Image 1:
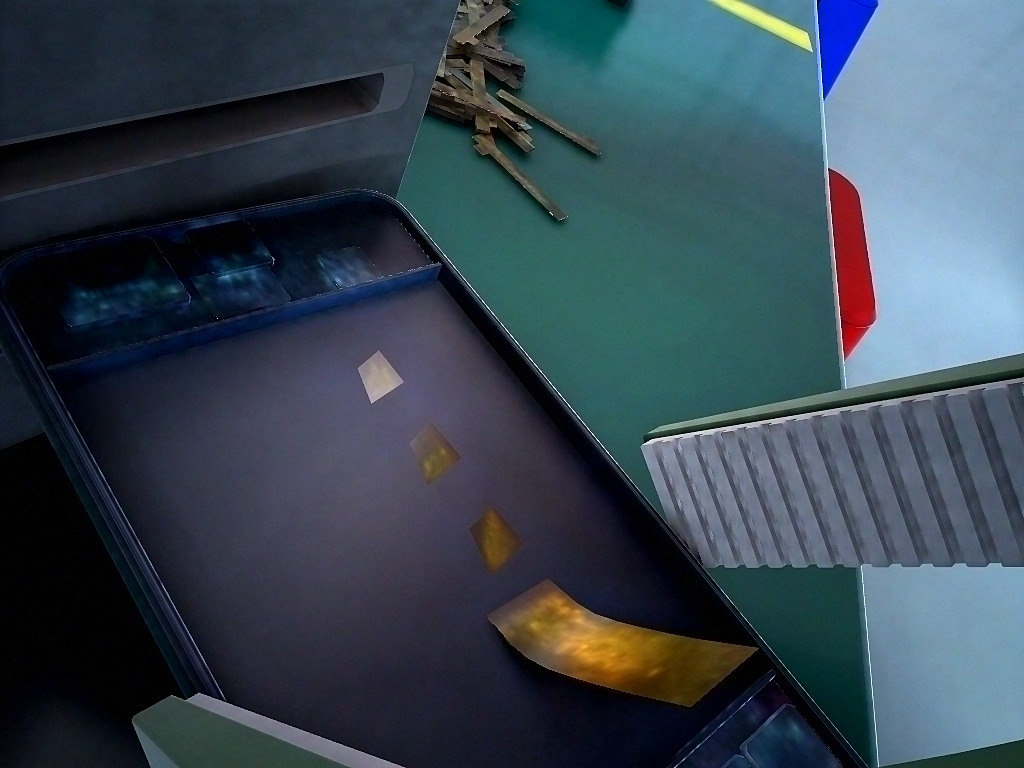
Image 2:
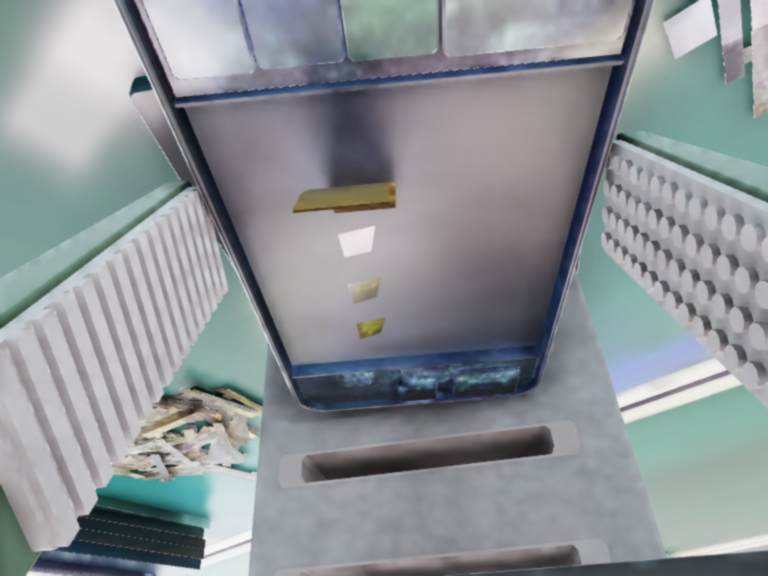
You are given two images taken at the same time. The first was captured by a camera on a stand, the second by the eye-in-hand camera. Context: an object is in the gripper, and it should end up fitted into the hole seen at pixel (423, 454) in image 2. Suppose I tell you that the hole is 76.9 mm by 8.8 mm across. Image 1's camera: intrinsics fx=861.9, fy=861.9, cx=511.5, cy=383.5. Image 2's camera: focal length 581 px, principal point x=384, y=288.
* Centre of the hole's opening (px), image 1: x=203, y=129
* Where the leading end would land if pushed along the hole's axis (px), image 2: x=419, y=400
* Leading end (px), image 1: x=205, y=226
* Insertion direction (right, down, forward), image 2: [0.20, 0.58, 0.79]
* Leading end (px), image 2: x=417, y=395
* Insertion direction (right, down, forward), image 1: [-0.67, -0.69, 0.27]

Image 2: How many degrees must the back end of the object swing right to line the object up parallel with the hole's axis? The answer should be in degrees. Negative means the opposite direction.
-7

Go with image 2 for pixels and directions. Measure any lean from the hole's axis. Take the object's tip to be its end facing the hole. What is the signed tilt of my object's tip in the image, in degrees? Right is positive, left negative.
-7°
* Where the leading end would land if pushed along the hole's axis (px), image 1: x=193, y=212

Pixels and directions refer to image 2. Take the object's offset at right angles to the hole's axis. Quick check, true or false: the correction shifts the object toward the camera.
True
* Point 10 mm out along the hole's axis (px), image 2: x=418, y=442
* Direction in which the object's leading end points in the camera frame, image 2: [0.08, 0.59, 0.80]
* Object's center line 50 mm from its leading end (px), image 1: x=353, y=439

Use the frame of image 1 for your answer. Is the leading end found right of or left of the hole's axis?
Left
